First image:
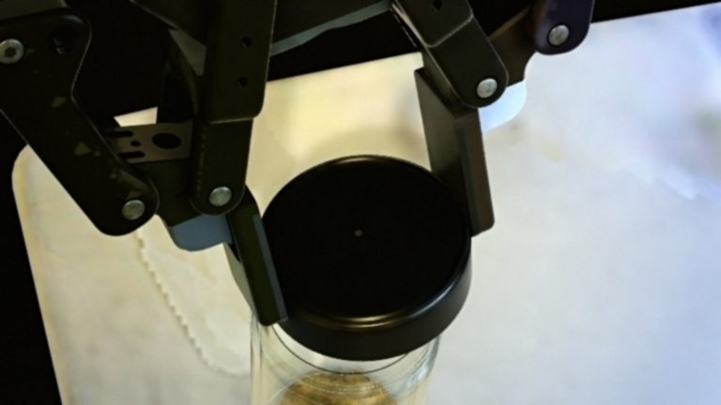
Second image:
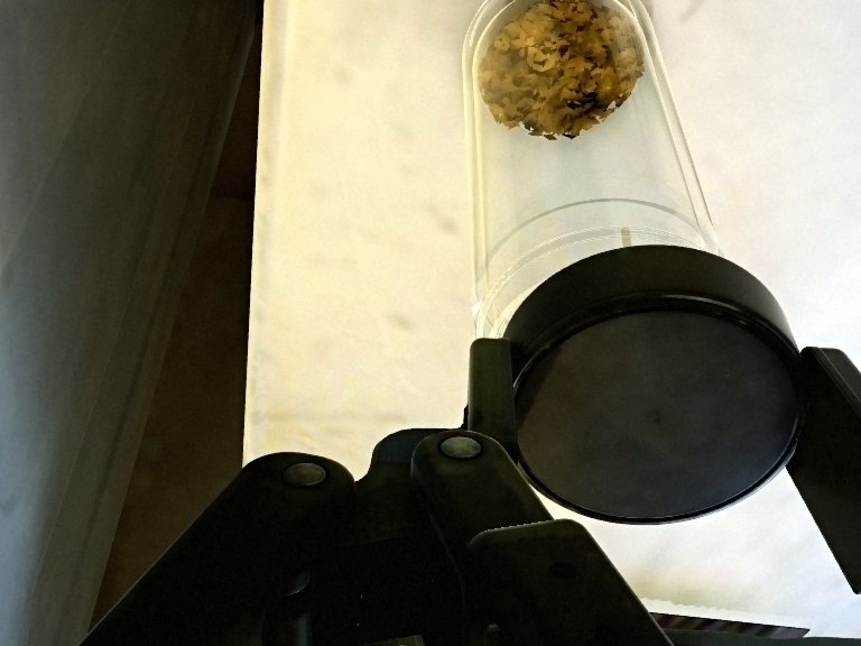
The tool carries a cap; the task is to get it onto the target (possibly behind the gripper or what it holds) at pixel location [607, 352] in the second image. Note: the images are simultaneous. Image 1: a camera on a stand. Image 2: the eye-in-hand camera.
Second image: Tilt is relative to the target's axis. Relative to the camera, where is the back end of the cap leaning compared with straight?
Toward the camera

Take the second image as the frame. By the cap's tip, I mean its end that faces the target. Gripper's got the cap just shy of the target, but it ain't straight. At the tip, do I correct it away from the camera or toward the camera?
Toward

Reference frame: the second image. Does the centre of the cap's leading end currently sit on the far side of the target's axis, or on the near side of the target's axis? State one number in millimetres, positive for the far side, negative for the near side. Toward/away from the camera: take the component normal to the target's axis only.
-0.2
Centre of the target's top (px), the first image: (348, 294)
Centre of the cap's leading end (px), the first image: (366, 272)
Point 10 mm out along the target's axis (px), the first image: (349, 276)
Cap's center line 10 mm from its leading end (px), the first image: (363, 248)
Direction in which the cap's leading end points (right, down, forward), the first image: [0.07, 0.59, 0.81]
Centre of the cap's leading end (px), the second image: (642, 366)
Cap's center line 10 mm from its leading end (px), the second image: (649, 404)
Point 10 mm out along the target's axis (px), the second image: (613, 395)
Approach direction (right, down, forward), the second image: [0.02, -0.71, 0.70]
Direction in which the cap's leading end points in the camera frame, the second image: [0.05, -0.59, 0.81]
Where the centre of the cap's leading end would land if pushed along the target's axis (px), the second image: (638, 346)
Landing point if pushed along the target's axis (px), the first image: (365, 280)

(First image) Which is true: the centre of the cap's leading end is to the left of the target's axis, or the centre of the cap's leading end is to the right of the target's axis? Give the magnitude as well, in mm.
Right, 3.9 mm

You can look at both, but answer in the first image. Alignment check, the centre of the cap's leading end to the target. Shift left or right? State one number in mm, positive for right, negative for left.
-3.9
